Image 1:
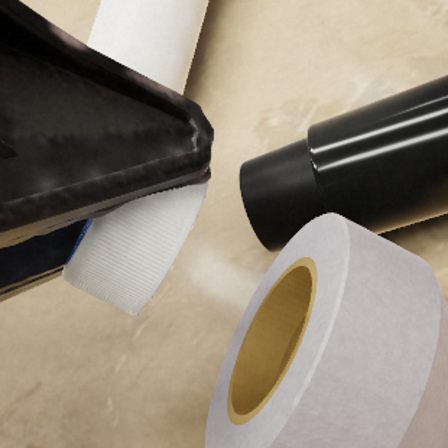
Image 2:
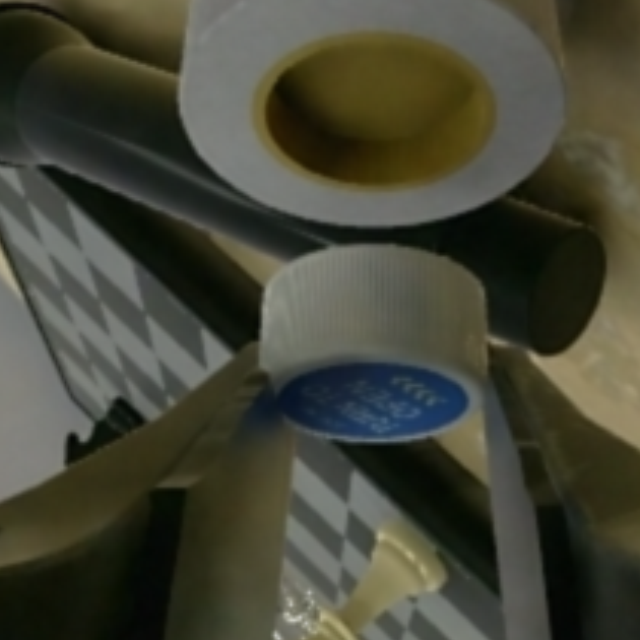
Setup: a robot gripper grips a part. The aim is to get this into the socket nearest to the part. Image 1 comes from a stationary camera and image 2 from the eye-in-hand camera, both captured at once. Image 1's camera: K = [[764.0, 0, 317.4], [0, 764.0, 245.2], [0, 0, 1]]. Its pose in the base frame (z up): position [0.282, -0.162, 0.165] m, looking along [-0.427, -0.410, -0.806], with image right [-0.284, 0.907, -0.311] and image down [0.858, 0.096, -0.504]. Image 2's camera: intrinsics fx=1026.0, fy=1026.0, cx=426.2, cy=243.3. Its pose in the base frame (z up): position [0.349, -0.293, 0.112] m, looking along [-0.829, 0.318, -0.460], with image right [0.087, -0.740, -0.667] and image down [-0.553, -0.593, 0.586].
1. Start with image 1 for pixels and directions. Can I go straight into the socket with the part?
No. Move the part 8.3 mm toward the bottom of the picture and 3.5 mm toward the viewer. Then slide it straight in.
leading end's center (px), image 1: x=171, y=244
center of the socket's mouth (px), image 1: x=270, y=338
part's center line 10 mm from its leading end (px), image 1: x=123, y=220
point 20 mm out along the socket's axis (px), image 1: x=176, y=296
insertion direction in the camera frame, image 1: [0.85, 0.43, 0.30]
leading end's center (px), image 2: x=375, y=300
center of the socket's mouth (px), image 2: x=374, y=119
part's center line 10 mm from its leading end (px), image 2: x=374, y=366
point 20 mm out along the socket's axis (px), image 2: x=375, y=235
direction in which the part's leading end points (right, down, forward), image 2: [-0.01, -0.85, 0.53]
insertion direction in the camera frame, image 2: [-0.03, -0.83, 0.55]
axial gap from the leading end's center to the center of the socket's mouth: 24.7 mm
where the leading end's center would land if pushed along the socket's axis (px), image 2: x=375, y=159
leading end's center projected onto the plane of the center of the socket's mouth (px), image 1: x=283, y=297

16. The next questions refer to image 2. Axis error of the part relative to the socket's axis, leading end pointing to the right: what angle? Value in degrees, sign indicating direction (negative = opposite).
1
